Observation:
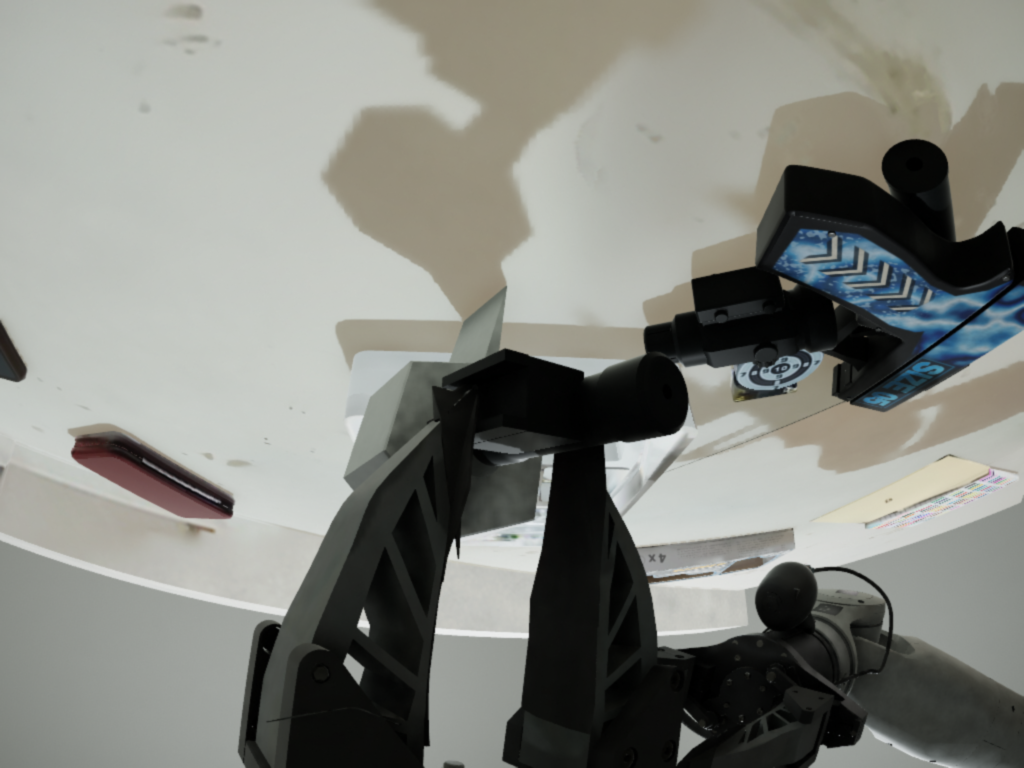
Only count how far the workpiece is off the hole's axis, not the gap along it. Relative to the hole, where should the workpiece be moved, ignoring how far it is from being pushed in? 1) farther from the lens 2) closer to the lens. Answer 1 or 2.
2
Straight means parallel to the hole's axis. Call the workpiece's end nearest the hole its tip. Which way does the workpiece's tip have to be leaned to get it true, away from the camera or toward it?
Toward
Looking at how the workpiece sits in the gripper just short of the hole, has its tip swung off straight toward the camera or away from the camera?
Its tip has swung 9° away from the camera.
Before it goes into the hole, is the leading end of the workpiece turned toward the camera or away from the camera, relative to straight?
away
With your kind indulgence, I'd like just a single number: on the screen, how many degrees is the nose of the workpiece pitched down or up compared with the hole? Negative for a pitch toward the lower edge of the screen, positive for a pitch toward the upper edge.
+8°
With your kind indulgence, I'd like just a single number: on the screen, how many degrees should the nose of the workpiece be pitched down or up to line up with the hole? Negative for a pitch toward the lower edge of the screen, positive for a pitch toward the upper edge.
-8°
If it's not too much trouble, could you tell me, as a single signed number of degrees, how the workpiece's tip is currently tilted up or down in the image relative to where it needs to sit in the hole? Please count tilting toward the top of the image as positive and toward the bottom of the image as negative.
+8°
